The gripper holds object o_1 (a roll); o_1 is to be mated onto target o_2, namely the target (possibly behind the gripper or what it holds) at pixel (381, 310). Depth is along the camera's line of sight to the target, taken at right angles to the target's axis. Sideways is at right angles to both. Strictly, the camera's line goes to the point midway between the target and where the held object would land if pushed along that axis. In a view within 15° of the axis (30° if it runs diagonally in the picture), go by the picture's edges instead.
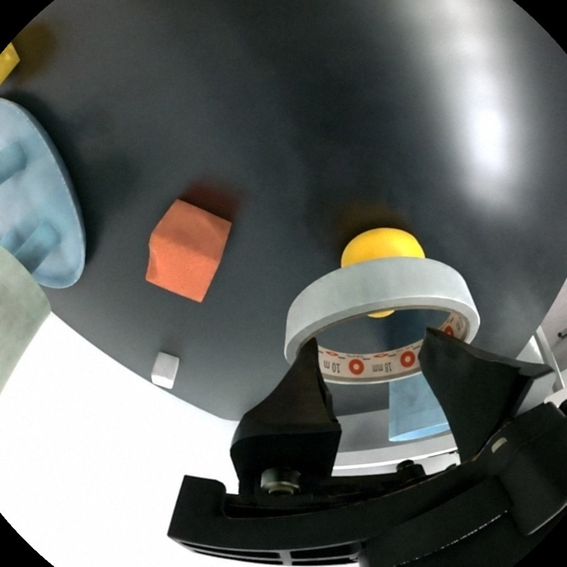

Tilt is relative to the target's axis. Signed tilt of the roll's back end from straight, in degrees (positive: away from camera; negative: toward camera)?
+3.3°
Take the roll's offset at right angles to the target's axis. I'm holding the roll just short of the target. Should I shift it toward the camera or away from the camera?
I should shift it toward the camera.
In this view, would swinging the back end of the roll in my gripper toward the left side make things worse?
Yes
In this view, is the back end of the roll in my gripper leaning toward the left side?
Yes
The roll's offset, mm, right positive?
-2.1 mm
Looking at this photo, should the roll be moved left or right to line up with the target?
It should be moved right.
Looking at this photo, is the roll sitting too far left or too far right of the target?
It's sitting too far left.
